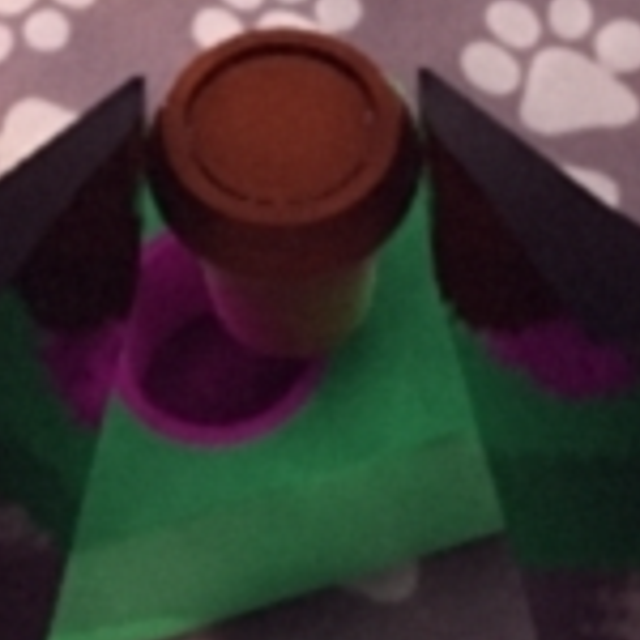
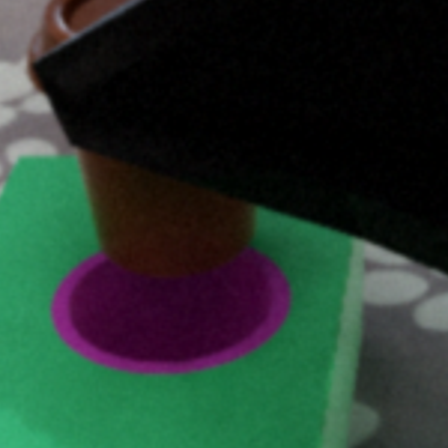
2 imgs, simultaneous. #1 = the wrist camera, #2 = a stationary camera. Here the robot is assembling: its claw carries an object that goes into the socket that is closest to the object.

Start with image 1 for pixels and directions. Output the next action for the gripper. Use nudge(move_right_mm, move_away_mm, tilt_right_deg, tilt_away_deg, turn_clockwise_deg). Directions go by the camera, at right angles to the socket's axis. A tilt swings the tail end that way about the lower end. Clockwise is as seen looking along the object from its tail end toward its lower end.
nudge(-9.8, -1.9, -1, -1, 0)
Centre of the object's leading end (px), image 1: [291, 285]
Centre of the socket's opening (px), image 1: [216, 321]
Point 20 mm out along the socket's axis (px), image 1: [199, 229]
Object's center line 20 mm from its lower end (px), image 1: [284, 186]
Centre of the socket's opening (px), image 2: [168, 299]
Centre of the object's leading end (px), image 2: [176, 239]
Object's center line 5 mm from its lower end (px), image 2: [173, 205]
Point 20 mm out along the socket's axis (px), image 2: [156, 158]
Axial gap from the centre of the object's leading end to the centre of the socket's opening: 2.1 mm
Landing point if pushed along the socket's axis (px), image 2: [177, 252]
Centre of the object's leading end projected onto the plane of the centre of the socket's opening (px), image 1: [292, 294]

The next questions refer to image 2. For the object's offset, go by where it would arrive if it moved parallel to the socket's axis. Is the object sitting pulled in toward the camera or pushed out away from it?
Pushed out away from the camera, 9.9 mm.
